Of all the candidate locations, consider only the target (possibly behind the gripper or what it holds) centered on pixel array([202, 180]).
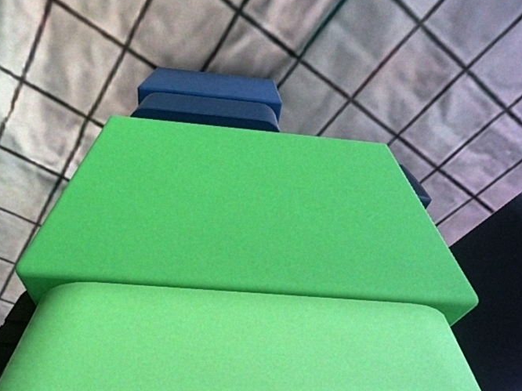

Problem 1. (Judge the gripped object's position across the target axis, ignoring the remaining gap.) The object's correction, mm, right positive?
-13 mm
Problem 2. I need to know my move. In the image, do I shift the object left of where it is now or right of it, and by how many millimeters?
Left of it, 13 mm
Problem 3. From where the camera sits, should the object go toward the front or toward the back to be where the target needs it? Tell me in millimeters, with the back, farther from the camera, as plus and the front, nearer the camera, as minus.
+15 mm
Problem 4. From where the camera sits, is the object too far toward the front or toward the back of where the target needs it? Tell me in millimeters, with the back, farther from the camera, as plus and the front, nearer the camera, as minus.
-15 mm
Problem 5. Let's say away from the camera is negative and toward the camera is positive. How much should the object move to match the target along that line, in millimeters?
-15 mm
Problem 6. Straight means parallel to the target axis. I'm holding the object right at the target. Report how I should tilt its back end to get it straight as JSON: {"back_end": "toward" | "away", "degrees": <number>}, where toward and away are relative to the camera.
{"back_end": "toward", "degrees": 10}
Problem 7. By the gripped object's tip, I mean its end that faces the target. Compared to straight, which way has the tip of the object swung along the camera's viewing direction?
Toward the camera
